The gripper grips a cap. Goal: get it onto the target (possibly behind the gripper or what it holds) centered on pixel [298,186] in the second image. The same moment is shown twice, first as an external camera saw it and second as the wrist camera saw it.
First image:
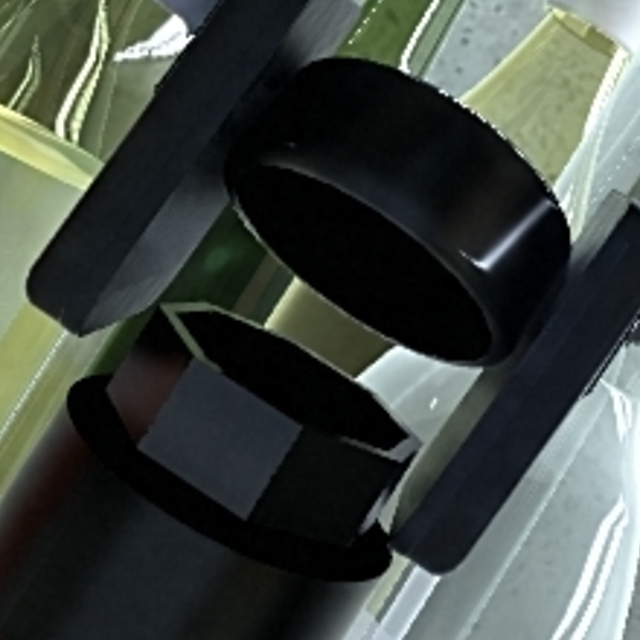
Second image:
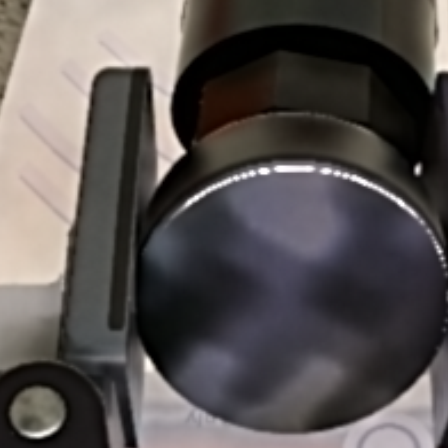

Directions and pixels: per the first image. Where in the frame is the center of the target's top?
[297, 377]
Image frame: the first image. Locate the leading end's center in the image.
[361, 269]
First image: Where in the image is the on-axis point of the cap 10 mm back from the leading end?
[419, 191]
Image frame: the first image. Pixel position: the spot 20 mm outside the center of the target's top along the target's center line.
[414, 190]
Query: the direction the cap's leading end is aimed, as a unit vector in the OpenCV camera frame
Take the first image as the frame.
[-0.48, 0.74, -0.47]
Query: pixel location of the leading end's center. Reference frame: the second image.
[290, 248]
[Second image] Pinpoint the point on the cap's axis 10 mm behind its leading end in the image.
[292, 295]
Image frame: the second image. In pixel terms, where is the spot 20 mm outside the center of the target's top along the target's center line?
[288, 333]
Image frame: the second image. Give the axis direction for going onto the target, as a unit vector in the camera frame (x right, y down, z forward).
[0.07, -0.75, 0.66]
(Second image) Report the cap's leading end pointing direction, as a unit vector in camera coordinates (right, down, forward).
[-0.01, -0.38, 0.92]
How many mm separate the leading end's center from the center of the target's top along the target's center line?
11.0 mm
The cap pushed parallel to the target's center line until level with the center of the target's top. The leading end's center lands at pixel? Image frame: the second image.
[296, 170]
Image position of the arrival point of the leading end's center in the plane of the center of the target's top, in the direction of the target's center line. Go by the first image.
[298, 369]
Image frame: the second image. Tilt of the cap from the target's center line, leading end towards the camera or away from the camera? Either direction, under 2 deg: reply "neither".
Away
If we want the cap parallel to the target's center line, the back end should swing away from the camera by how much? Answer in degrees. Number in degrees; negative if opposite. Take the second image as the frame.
+25.9
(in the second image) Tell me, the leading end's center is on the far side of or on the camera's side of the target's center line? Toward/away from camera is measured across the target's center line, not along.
Camera's side
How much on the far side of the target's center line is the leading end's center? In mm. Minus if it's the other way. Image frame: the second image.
-2.8
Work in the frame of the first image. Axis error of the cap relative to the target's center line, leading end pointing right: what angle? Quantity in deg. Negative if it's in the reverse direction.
-4.3
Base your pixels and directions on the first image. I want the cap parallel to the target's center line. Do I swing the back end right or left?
Left
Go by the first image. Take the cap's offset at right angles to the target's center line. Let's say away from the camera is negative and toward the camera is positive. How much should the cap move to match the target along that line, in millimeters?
+2.9 mm
